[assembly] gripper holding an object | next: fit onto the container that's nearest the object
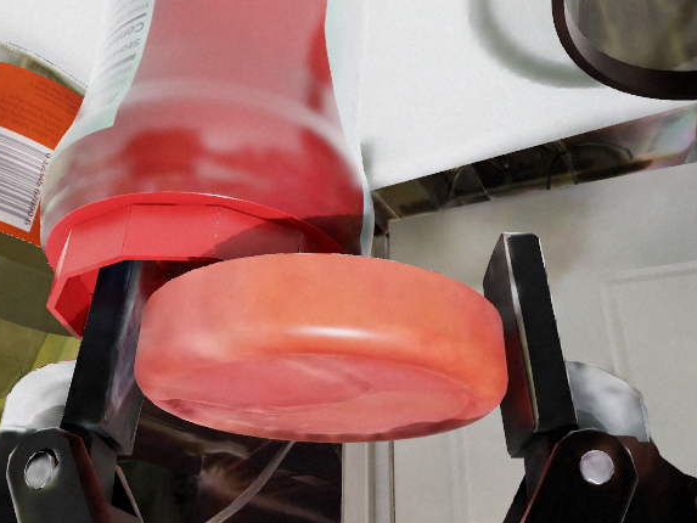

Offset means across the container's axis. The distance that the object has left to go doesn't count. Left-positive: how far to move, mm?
23.7 mm
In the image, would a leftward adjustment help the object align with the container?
Yes
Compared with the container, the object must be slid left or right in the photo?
Left
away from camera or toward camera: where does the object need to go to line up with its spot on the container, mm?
away from camera, 11.1 mm
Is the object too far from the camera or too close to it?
Too close to the camera, by 11.1 mm.
